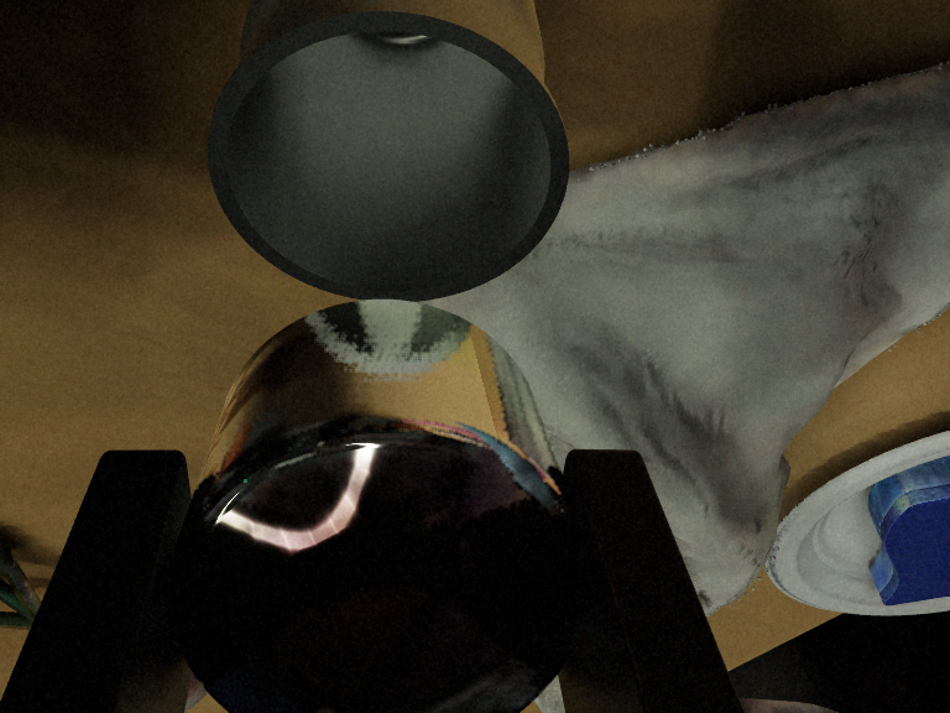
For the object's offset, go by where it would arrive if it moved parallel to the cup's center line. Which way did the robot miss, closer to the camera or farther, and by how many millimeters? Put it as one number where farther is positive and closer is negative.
-4.0 mm
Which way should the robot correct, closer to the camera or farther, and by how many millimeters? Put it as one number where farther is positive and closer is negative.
+4.0 mm
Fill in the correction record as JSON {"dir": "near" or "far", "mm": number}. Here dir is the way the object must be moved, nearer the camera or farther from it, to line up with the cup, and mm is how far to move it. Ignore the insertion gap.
{"dir": "far", "mm": 4.0}
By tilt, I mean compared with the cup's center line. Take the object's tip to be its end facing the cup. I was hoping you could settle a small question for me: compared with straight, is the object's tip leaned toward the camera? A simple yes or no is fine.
No
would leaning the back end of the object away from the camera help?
yes
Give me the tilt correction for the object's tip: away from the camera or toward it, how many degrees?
Toward the camera, 27°
